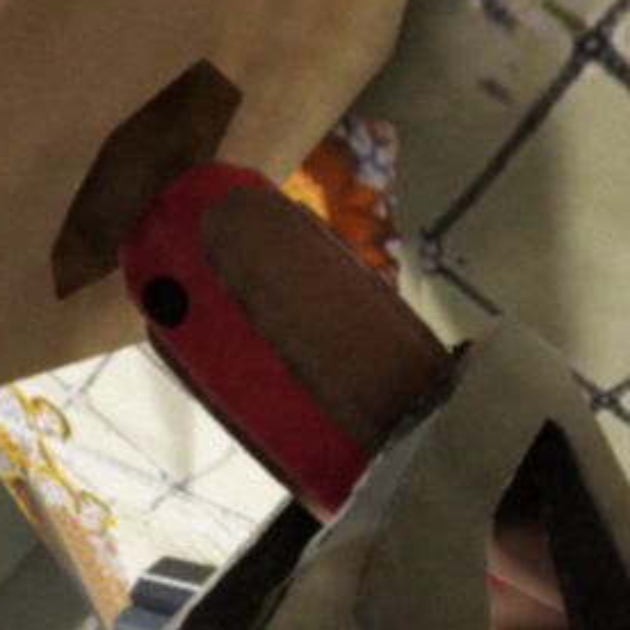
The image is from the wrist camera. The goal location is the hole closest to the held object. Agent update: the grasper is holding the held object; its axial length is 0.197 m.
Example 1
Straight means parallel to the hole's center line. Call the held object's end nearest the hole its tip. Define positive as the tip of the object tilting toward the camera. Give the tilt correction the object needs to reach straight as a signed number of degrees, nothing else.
2

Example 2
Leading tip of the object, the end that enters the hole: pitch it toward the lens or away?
Toward the lens

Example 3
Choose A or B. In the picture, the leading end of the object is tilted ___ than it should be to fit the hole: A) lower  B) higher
B

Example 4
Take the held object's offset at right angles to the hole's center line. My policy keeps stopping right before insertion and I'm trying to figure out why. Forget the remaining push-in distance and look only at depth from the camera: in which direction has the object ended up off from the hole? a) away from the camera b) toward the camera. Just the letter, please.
a

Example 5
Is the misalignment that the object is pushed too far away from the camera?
Yes

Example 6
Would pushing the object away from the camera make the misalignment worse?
Yes
